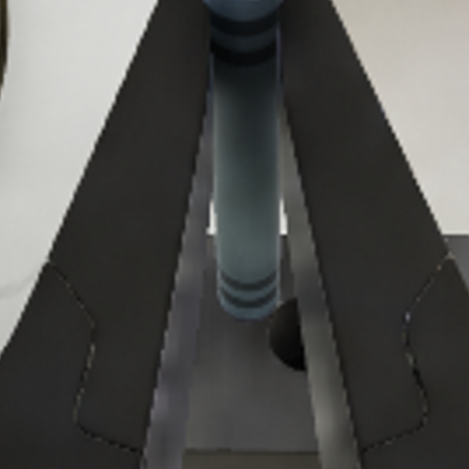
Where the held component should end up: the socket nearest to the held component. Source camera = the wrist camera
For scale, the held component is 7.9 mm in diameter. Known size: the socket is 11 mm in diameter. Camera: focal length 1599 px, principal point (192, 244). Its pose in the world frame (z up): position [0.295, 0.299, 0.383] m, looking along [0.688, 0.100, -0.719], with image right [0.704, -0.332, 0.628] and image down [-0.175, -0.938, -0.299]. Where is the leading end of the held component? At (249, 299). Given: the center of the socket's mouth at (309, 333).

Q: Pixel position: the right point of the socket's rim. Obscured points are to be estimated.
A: (351, 333)
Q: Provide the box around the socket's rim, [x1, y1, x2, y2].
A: [267, 295, 351, 371]
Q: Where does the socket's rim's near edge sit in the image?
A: (309, 371)
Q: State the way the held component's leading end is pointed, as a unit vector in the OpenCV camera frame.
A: [0.04, 0.45, 0.89]
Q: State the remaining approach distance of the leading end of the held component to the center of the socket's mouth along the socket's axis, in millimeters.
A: 5.2 mm
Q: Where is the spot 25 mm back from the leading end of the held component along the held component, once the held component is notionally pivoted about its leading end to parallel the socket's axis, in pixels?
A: (246, 209)
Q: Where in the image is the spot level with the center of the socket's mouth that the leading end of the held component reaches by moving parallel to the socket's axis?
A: (249, 316)
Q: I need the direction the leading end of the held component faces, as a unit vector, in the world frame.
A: [0.56, -0.35, -0.75]
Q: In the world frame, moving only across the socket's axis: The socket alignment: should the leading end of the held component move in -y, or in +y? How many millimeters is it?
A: -y, 4.8 mm
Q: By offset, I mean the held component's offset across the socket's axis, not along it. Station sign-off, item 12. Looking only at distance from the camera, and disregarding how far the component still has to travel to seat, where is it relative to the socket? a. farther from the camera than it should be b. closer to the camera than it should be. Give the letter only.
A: a
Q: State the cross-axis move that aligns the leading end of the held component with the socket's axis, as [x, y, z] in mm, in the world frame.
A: [4.1, -4.8, 5.3]
